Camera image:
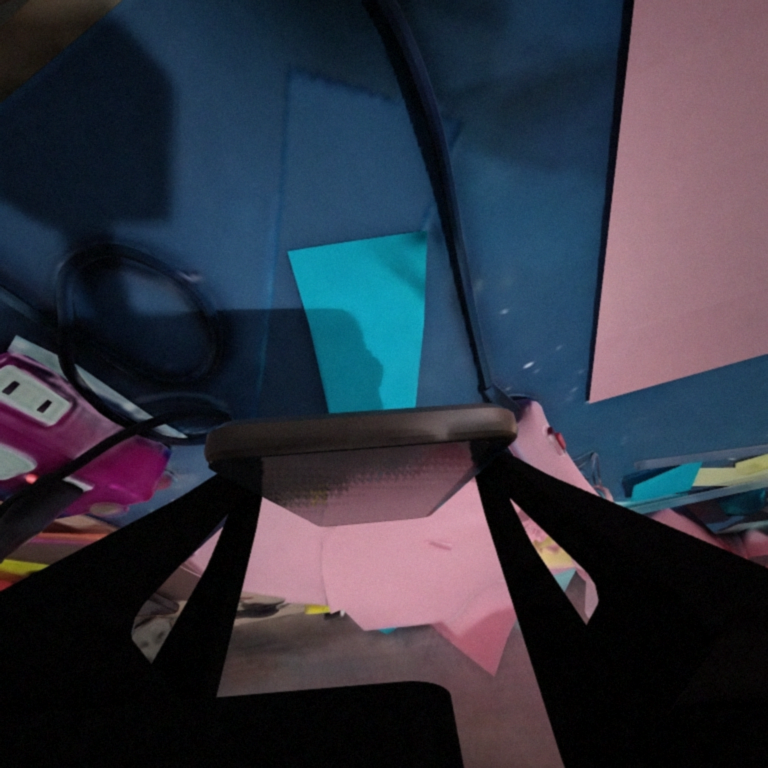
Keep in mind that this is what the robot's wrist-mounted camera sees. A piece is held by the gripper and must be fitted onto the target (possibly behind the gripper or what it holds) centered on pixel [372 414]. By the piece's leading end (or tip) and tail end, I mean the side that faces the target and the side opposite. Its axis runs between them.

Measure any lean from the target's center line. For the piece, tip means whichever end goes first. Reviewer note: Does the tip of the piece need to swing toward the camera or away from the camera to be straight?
The tip needs to swing 17° away from the camera.

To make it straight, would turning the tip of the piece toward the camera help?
No

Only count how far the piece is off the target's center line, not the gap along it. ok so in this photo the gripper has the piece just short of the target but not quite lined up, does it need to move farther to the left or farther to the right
farther to the right

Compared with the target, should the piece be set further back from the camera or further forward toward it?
Further back

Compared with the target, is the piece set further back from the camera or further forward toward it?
Further forward

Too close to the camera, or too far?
Too close.
